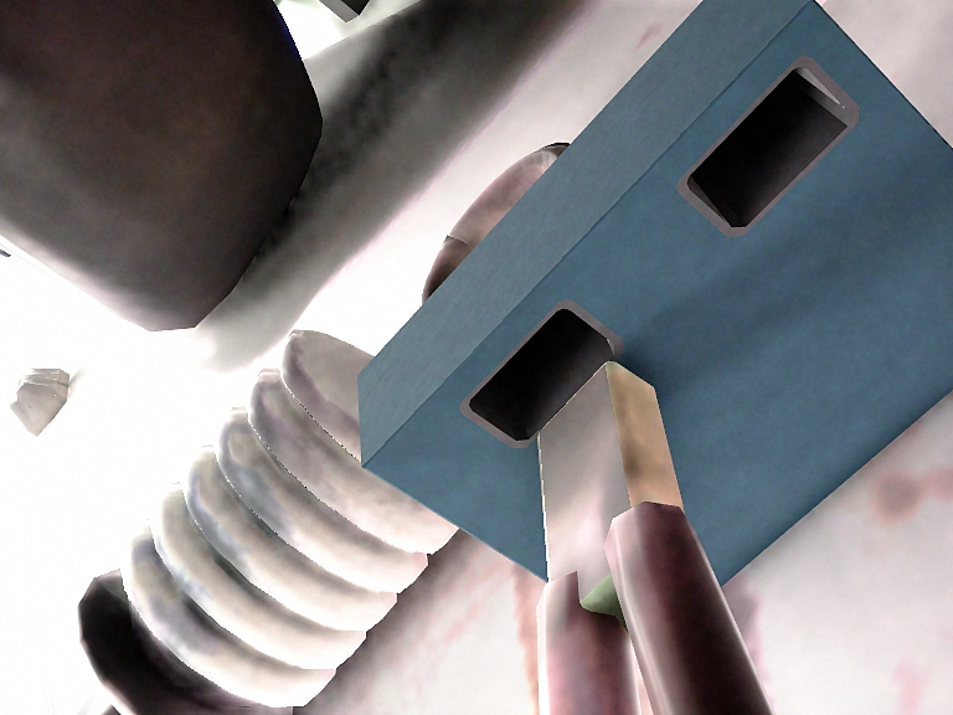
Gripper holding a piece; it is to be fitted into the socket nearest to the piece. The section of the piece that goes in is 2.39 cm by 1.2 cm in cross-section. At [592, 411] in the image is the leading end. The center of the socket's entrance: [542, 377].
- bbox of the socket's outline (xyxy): [464, 304, 620, 445]
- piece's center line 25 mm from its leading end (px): [612, 488]
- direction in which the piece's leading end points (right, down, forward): [-0.04, -0.47, 0.88]
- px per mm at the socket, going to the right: 5.4
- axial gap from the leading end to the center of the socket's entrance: 2.7 mm
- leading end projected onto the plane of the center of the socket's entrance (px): [589, 403]
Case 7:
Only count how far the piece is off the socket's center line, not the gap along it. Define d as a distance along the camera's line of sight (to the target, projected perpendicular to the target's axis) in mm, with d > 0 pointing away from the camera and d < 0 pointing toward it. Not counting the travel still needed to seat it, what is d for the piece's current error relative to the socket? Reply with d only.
9.1
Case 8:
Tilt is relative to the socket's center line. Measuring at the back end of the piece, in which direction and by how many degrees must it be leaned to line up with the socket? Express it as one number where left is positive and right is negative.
-3°
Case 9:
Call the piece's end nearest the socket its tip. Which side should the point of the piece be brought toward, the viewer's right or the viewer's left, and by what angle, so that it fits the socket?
The viewer's left, 3°
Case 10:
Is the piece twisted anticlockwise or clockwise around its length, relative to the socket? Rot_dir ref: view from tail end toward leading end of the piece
anticlockwise
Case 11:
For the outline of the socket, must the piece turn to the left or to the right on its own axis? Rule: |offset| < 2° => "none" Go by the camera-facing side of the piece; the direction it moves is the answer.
right
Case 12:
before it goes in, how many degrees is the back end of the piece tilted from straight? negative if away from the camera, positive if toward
+3°
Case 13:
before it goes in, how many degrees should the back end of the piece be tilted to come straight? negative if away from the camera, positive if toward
-3°
